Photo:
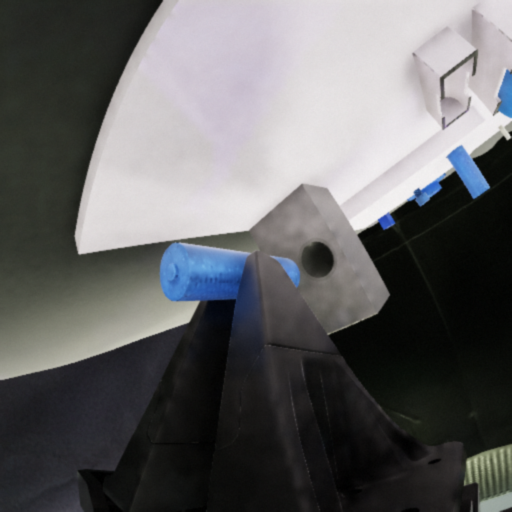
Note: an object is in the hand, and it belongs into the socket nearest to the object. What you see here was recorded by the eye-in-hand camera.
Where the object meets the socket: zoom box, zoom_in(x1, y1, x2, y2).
zoom_in(180, 150, 420, 390)
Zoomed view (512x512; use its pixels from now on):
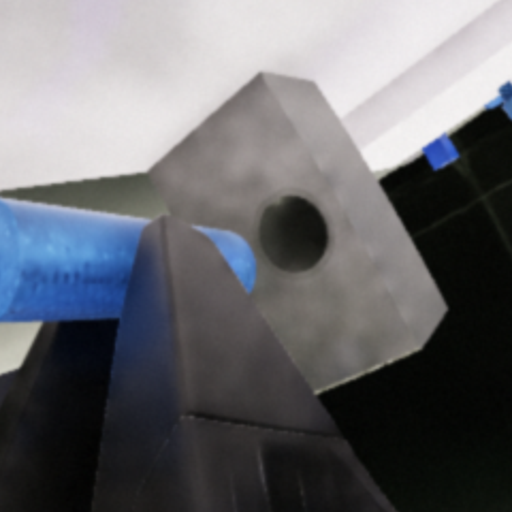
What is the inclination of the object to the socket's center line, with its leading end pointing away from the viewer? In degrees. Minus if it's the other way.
+5
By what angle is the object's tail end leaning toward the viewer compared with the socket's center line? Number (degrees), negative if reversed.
+5
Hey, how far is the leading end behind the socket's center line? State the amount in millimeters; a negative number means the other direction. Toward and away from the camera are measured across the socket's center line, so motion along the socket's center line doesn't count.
+4
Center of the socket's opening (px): (292, 234)
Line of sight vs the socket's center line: 28°
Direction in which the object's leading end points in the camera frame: [0.63, 0.09, 0.77]
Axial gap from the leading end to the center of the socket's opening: 22 mm
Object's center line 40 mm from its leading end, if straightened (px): (51, 334)
